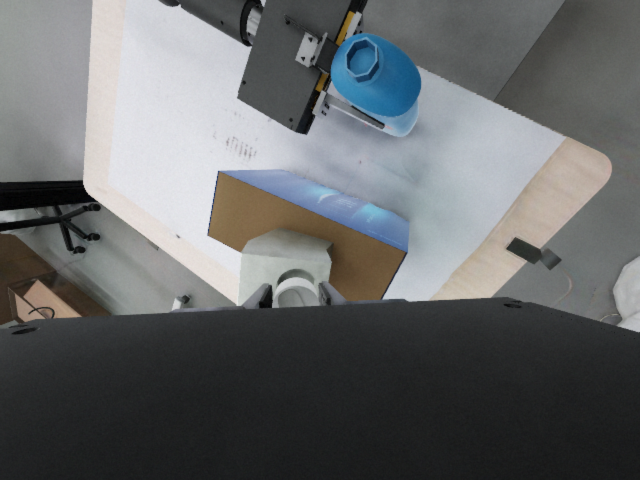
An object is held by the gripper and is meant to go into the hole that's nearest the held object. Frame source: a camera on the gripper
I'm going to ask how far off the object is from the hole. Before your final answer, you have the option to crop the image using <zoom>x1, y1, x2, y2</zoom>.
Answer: <zoom>240, 220, 340, 320</zoom>
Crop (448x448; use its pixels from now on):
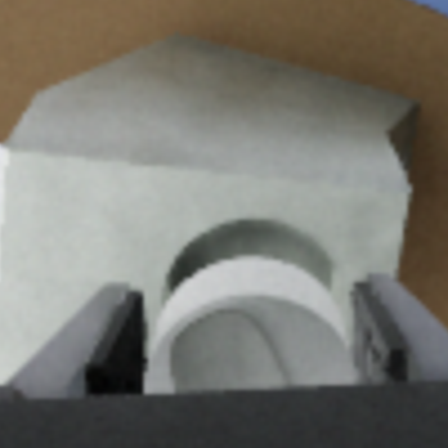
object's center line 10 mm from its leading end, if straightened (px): [251, 378]
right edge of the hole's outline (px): [341, 296]
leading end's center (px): [250, 346]
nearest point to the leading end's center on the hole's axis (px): [256, 384]
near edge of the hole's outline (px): [249, 218]
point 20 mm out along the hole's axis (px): [254, 354]
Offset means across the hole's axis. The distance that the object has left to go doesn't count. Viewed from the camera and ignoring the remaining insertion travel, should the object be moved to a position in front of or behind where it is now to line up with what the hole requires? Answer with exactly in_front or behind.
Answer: behind
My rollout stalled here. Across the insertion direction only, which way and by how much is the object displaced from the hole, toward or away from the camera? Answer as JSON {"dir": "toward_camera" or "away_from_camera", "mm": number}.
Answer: {"dir": "toward_camera", "mm": 7}
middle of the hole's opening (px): [252, 302]
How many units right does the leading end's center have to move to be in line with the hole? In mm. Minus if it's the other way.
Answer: 1
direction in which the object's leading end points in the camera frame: [-0.10, -0.23, 0.97]
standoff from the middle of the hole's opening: 30 mm
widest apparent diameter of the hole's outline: 181 px
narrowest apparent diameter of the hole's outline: 162 px
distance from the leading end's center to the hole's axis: 7 mm
